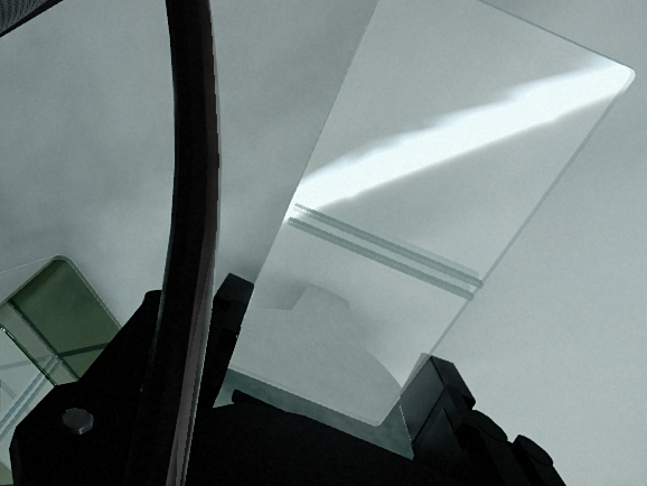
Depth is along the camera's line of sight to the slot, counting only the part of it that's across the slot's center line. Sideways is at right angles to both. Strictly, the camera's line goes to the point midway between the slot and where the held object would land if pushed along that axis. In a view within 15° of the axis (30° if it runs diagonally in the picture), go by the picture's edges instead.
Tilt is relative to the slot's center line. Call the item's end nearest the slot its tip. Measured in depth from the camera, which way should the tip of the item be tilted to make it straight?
Away from the camera
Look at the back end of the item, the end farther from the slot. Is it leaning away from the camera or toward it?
Away
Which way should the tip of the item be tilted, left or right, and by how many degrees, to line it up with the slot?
Left, 7 degrees
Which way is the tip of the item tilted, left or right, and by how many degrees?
Right, 7 degrees
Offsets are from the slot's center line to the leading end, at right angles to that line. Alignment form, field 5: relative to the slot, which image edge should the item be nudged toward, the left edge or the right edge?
Right edge
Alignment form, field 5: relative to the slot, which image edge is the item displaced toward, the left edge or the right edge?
Left edge
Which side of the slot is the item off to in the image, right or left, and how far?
Left, 10 mm
